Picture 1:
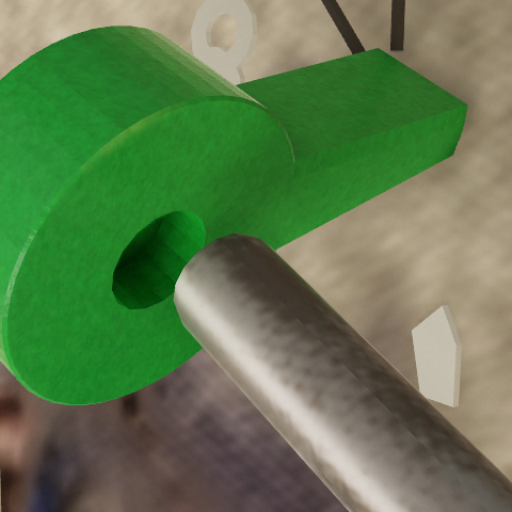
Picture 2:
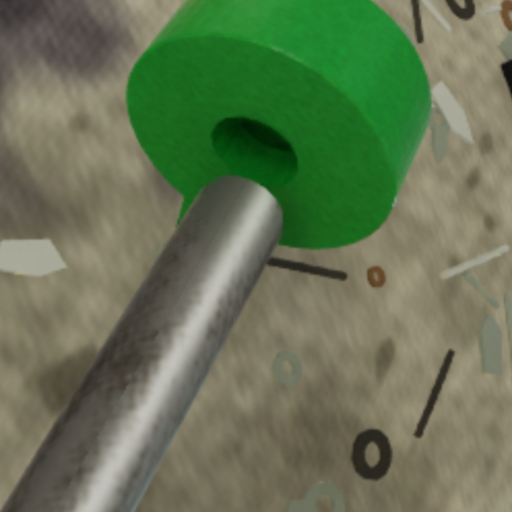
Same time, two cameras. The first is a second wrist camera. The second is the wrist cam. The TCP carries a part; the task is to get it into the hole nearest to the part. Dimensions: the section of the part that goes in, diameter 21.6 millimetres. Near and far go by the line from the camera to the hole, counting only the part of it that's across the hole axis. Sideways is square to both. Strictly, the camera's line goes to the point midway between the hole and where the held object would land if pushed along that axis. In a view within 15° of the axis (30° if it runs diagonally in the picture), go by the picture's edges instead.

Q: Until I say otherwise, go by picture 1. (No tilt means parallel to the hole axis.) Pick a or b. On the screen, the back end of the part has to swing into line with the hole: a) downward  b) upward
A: b

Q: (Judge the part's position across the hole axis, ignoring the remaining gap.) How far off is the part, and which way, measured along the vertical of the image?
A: 5.1 mm toward the top

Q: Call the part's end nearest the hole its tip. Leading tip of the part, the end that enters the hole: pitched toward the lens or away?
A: Away
